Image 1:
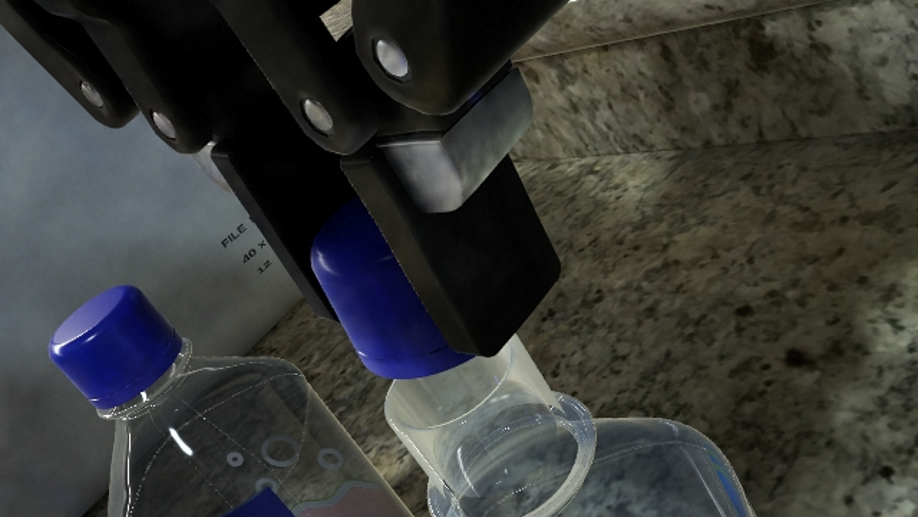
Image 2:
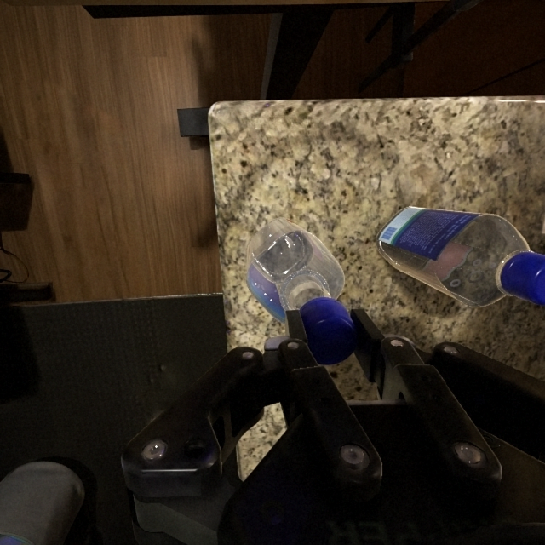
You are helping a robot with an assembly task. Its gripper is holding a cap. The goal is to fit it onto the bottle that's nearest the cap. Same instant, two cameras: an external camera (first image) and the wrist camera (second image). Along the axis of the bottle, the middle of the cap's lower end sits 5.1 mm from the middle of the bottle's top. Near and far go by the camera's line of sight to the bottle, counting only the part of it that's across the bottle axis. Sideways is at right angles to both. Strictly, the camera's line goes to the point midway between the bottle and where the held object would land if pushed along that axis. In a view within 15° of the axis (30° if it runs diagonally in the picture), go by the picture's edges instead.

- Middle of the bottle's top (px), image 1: (451, 376)
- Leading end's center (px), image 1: (443, 319)
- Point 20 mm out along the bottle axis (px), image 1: (388, 284)
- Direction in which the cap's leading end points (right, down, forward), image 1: [0.38, 0.81, 0.45]
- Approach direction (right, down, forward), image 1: [0.47, 0.76, 0.45]
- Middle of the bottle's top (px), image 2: (311, 306)
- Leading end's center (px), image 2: (321, 321)
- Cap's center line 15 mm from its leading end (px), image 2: (327, 335)
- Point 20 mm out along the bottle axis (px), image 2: (319, 320)
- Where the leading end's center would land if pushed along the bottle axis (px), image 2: (319, 317)
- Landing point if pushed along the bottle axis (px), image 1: (457, 340)
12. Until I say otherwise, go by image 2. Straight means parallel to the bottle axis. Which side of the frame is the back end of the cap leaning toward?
Left
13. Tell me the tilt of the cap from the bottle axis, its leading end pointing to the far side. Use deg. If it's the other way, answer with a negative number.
-3
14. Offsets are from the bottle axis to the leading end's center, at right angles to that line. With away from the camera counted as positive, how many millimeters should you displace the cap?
-9 mm
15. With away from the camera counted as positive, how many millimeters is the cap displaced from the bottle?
9 mm
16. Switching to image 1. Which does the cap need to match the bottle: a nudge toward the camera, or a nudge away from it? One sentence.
It needs a nudge toward the camera.
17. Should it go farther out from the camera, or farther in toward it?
Farther in toward the camera, 8 mm.
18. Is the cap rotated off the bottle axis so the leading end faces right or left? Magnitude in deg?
6° left
